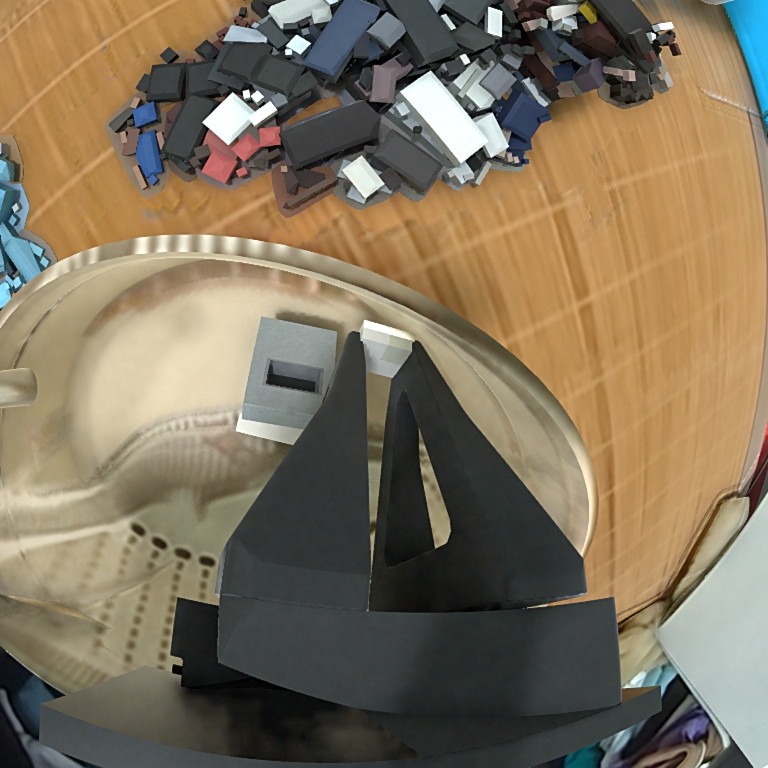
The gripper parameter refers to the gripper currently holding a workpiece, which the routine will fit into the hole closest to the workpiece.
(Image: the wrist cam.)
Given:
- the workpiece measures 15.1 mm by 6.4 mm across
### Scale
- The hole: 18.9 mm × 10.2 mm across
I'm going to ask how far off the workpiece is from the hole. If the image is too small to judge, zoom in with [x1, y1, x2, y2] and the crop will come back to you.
[210, 210, 510, 510]
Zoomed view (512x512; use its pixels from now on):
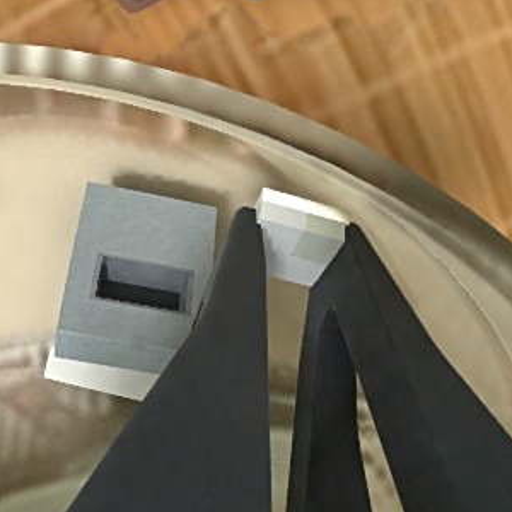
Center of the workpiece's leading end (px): [277, 262]
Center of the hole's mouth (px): [143, 284]
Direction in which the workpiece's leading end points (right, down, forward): [-0.33, 0.46, 0.82]
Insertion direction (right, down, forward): [-0.35, 0.50, 0.80]
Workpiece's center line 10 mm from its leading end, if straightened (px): [296, 230]
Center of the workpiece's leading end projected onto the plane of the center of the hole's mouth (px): [236, 330]
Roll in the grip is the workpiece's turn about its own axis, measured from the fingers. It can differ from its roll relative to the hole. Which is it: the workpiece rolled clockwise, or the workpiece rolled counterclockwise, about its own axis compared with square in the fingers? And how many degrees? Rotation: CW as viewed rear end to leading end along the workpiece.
1 degree clockwise
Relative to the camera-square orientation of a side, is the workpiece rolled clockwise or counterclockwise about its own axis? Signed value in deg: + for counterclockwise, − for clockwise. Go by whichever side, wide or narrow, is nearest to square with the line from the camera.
21
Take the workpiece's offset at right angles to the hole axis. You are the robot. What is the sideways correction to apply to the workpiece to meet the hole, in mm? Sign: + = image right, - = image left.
-22 mm
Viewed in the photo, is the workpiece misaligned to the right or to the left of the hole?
Right
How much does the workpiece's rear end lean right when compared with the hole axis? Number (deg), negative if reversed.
0
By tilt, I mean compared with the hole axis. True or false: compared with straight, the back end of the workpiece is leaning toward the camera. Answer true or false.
true
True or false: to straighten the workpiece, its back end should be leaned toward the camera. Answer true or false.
false
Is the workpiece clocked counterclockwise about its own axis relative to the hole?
No
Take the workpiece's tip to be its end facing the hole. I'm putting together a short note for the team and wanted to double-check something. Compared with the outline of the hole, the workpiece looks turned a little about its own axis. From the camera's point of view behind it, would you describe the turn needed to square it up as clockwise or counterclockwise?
Counterclockwise
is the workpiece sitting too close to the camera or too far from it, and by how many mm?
too close to the camera, 1 mm
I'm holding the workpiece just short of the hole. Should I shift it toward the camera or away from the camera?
I should shift it away from the camera.
